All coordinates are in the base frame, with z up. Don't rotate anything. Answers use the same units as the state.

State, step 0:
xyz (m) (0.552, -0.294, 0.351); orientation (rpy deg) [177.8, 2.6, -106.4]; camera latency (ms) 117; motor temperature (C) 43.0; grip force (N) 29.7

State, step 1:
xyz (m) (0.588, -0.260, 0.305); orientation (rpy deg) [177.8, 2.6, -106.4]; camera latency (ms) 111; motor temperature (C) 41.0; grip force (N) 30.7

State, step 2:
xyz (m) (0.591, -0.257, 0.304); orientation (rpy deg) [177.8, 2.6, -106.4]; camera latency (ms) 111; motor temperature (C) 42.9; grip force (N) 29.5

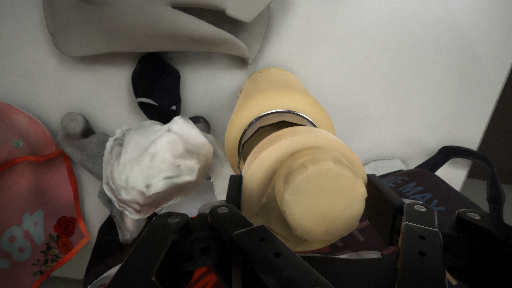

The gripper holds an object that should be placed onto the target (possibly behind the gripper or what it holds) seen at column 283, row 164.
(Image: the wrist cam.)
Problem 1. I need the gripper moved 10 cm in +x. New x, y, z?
(0.691, -0.257, 0.304)
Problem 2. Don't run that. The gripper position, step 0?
(0.552, -0.294, 0.351)
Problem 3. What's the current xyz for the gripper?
(0.591, -0.257, 0.304)
